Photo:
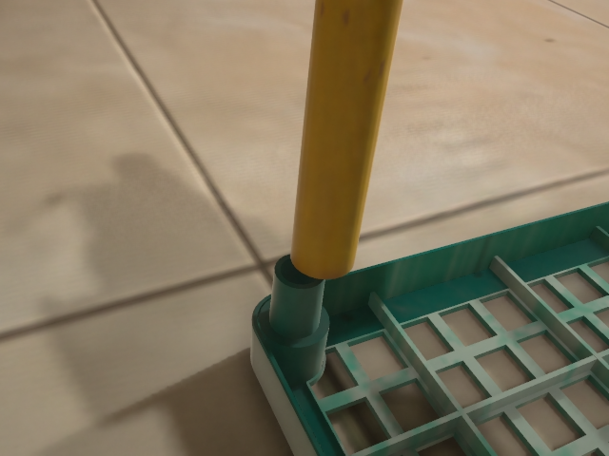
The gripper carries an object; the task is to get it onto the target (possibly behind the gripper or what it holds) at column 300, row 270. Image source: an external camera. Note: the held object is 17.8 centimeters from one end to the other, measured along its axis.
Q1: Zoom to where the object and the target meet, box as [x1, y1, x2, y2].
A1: [210, 80, 470, 340]
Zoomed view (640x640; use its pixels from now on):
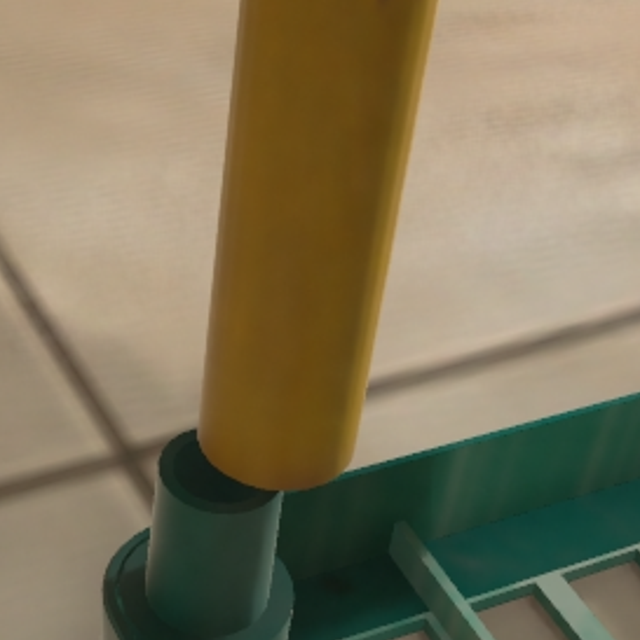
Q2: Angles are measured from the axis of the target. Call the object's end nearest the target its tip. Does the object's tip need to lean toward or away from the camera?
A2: It needs to lean away from the camera.
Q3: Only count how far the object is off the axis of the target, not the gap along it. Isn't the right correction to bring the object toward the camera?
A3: Yes
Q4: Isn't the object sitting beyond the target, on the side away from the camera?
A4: Yes
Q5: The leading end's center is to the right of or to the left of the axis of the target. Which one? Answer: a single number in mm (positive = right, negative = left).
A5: 6.1
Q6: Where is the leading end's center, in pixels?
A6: (276, 437)
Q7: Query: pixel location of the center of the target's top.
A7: (221, 468)
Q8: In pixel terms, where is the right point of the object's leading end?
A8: (355, 447)
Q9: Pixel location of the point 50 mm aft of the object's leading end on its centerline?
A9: (329, 66)
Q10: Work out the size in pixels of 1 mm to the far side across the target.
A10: 5.6
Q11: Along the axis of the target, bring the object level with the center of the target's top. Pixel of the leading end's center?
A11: (274, 451)
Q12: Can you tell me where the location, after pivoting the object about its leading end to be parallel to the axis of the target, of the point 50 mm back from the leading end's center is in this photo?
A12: (331, 74)
